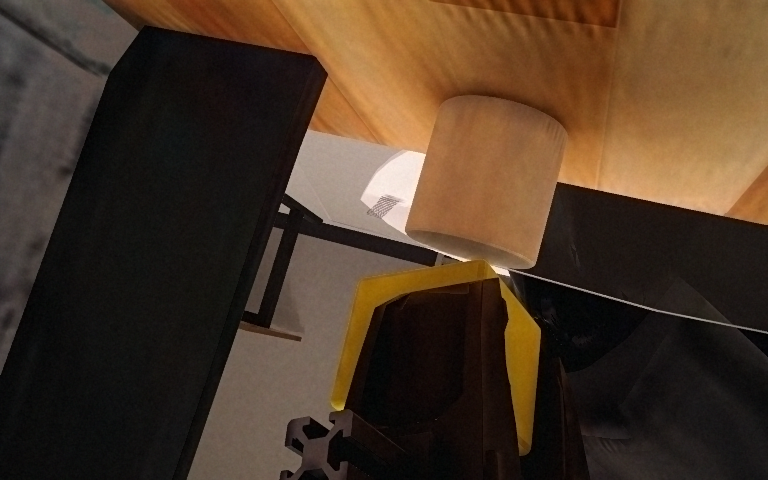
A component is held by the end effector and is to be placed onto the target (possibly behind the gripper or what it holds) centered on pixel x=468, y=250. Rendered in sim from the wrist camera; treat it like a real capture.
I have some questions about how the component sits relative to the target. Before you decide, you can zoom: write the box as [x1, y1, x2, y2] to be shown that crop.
[320, 150, 640, 470]
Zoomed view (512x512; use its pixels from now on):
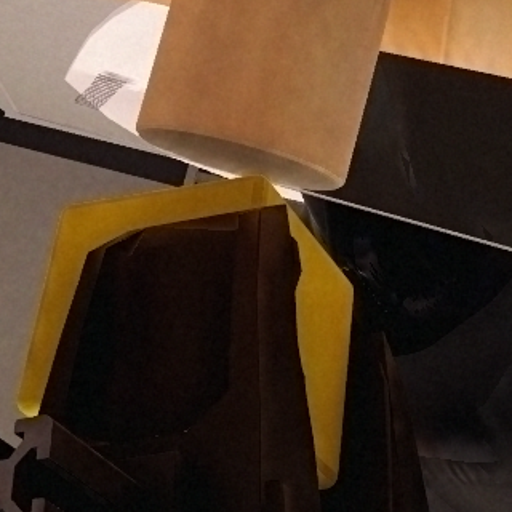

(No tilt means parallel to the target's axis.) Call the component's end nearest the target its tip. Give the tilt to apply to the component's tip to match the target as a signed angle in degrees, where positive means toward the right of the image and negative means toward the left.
+6°

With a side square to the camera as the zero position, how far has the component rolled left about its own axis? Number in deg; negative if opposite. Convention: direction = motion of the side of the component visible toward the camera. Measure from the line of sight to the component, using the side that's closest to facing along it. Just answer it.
+31

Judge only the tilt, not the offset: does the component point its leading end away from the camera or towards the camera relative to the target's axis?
away

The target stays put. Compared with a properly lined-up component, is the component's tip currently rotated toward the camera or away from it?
The tip is rotated 25° away from the camera.
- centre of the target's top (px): x=236, y=161
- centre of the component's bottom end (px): x=209, y=243
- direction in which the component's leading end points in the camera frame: [0.18, -0.82, 0.54]
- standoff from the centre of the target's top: 11.6 mm
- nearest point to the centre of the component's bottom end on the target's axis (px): x=214, y=244
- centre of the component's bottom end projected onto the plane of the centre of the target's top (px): x=232, y=160
